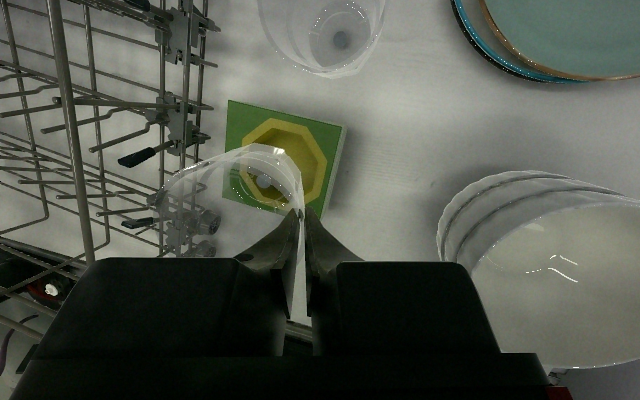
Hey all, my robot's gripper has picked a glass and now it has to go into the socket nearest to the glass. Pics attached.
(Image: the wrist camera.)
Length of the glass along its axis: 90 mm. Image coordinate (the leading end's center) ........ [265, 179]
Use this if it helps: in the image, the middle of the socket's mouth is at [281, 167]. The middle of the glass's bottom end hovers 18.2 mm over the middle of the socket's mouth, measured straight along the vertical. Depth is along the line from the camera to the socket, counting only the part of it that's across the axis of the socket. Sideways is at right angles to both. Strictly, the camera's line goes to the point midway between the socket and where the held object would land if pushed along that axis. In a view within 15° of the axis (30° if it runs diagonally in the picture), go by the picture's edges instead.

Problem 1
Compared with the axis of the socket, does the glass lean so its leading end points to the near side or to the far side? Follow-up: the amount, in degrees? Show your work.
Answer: Leading end at [265, 179]
50 mm back along its center line: [250, 203]
If it were straight, that would be at [234, 195]
The difference has a component of 8.8 px to the near side
At about 1.19 px/mm, that's 8.8 / 1.19 = 7.4 mm
Its rear end leans asin(7.4 / 50) = 9° that way, so its leading end points to the far side
Answer: Far side, 9°
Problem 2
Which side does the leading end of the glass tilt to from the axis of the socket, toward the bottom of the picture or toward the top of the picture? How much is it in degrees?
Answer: Up, 12°
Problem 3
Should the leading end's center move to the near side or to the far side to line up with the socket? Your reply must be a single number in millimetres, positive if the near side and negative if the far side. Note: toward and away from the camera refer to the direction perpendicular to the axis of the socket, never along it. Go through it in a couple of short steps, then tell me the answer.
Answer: Leading end at [265, 179], socket at [281, 167]
Gap along the axis ≈ 18.2 mm
Pushed straight in, it lands at [273, 174]
Its miss has a component of 10.1 px to the far side
Scale that way ≈ 0.94 px/mm
Offset = 10.1 / 0.94 = 10.7 mm
Answer: 10.7
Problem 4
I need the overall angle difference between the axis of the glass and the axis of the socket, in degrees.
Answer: 14°
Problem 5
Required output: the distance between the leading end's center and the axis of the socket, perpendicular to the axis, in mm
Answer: 11.1 mm
